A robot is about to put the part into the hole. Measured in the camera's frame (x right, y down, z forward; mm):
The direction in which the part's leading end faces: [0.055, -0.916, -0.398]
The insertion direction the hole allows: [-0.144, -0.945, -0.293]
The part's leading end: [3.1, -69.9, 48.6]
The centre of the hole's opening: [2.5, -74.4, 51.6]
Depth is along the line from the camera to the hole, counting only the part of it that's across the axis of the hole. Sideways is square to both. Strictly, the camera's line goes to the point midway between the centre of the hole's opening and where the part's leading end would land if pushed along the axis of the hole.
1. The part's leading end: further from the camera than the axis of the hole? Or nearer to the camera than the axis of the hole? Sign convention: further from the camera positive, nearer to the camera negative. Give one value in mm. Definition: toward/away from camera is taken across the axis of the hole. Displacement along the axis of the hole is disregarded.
-4
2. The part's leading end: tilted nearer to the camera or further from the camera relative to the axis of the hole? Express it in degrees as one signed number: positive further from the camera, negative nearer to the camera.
-5
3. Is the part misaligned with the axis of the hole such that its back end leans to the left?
yes
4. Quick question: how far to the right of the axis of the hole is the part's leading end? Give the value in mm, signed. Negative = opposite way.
1
